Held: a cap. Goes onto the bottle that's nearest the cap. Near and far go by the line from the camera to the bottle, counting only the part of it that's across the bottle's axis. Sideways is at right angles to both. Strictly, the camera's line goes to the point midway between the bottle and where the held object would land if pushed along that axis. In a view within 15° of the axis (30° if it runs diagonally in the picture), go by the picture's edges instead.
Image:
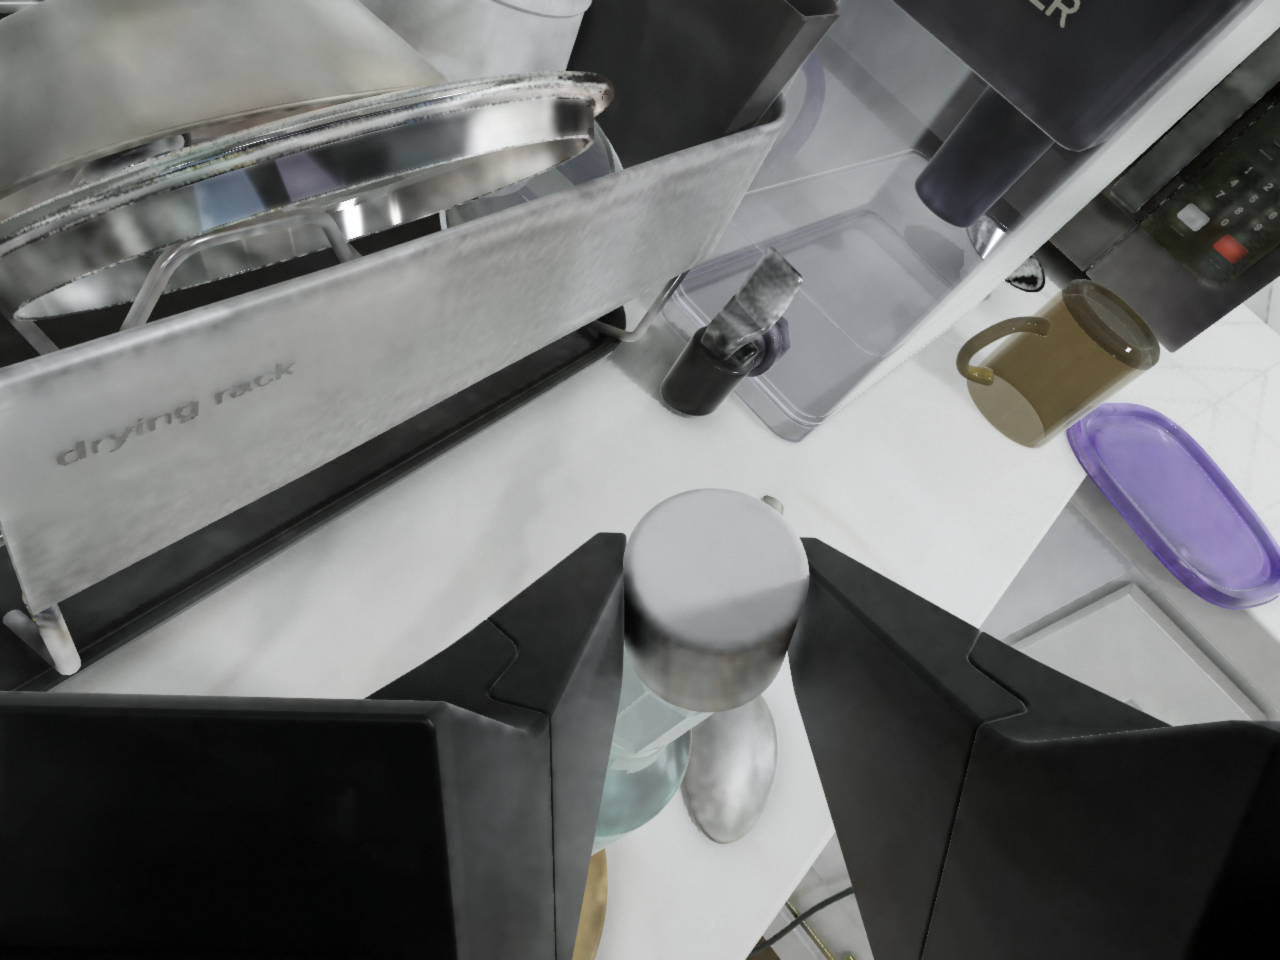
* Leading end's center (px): x=704, y=633
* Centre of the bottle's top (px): x=683, y=658
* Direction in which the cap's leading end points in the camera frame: [0.00, 0.57, 0.82]
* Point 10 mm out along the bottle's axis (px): x=717, y=630
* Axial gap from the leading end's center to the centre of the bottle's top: 8 mm
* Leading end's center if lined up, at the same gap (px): x=709, y=636
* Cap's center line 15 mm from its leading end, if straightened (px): x=762, y=584
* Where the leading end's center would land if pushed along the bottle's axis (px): x=679, y=654
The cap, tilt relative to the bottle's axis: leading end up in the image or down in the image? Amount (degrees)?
15.0 degrees down
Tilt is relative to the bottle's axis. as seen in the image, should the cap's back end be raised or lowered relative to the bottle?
it should be lowered.
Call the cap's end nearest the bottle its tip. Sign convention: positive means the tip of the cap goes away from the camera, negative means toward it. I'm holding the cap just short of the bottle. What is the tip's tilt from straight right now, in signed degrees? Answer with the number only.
21.5
